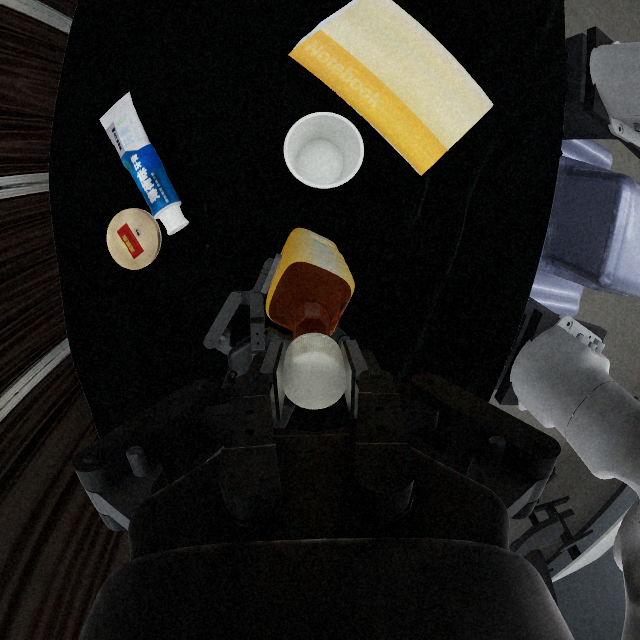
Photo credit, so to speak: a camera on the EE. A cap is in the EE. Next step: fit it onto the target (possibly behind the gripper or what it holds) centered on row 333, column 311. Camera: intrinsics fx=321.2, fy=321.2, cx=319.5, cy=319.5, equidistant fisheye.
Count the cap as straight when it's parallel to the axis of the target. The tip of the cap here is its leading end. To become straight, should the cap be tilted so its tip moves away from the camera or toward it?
It should be tilted so its tip moves toward the camera.
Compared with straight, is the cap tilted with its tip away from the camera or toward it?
It's tilted with its tip away from the camera.
